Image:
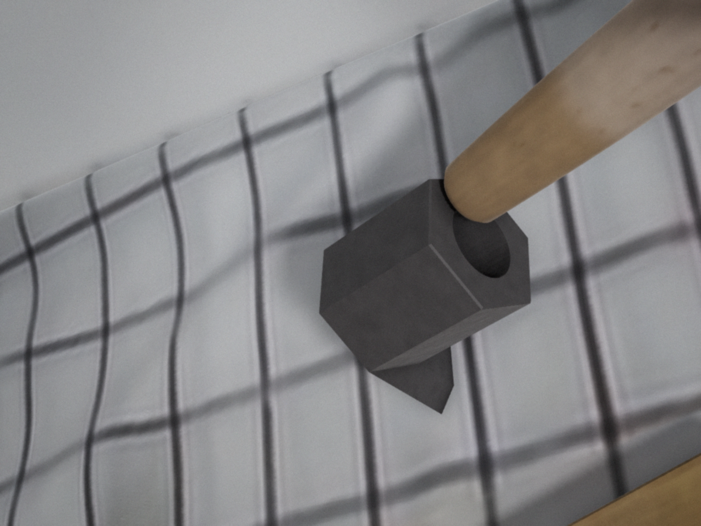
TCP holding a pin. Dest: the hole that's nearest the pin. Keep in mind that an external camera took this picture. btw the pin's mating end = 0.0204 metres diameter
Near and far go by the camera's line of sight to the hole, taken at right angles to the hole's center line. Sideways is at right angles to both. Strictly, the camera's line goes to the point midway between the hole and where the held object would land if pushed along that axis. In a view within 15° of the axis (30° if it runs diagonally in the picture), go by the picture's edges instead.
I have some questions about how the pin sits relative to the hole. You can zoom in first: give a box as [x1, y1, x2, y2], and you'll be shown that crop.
[340, 40, 690, 390]
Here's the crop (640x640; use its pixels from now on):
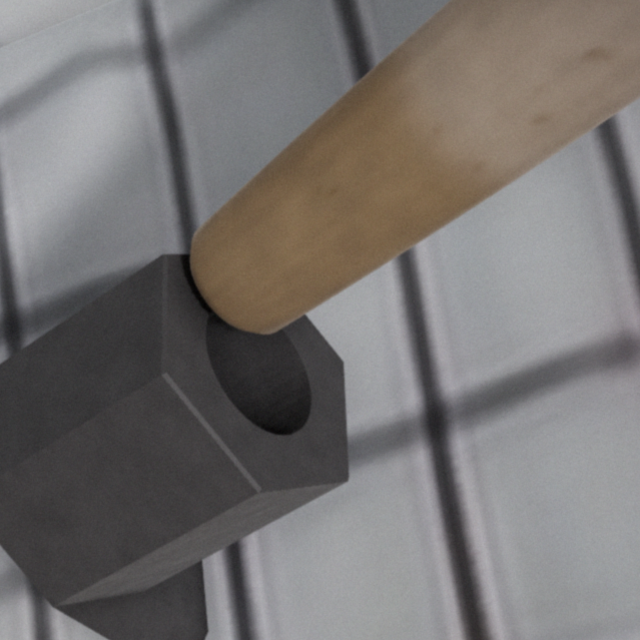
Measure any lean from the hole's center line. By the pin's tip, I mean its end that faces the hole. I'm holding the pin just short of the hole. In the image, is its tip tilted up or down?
Down
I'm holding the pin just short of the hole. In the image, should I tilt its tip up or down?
Up
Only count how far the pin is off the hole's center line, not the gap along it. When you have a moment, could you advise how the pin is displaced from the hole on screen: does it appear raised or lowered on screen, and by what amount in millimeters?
Raised, 11.8 mm
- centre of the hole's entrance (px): [259, 367]
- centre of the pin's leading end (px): [224, 289]
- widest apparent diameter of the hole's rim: 149 px
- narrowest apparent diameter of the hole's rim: 83 px
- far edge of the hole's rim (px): [293, 344]
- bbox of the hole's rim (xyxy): [205, 300, 310, 434]
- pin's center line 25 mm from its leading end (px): [351, 193]
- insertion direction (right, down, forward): [-0.65, 0.42, 0.64]
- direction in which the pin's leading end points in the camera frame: [-0.62, 0.49, 0.61]
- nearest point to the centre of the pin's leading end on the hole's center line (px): [266, 363]
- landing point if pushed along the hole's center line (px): [218, 293]
